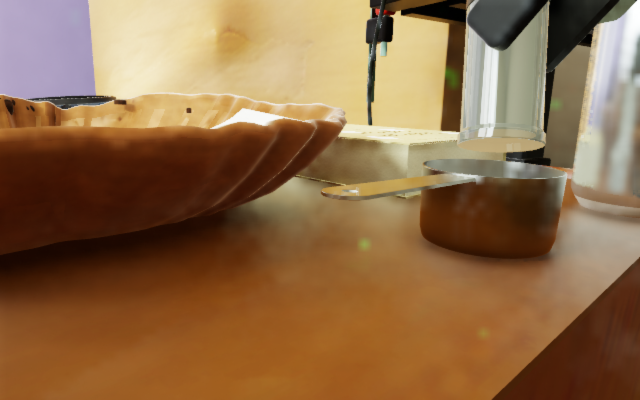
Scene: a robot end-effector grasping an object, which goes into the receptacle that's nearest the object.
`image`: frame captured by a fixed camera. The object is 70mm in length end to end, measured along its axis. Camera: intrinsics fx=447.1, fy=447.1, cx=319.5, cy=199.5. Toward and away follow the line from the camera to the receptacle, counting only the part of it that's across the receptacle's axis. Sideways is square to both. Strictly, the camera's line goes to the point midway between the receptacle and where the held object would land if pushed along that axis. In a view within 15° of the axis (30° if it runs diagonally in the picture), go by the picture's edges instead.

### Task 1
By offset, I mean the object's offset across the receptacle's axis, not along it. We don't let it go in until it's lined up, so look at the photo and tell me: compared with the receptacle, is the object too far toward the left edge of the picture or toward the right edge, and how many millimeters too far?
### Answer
Toward the right edge, 2.4 mm

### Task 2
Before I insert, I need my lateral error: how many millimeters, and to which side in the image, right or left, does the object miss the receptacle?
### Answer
2.4 mm, right

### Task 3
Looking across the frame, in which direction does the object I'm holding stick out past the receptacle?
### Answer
To the right.

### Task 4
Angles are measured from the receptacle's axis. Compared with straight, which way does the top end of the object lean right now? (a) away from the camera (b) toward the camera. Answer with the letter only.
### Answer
a

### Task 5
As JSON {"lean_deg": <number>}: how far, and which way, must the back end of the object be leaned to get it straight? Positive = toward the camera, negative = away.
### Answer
{"lean_deg": 15.0}

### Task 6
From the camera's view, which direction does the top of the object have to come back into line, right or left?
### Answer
Right

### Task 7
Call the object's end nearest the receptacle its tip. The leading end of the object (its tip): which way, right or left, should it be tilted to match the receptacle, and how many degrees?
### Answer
Left, 3.1°
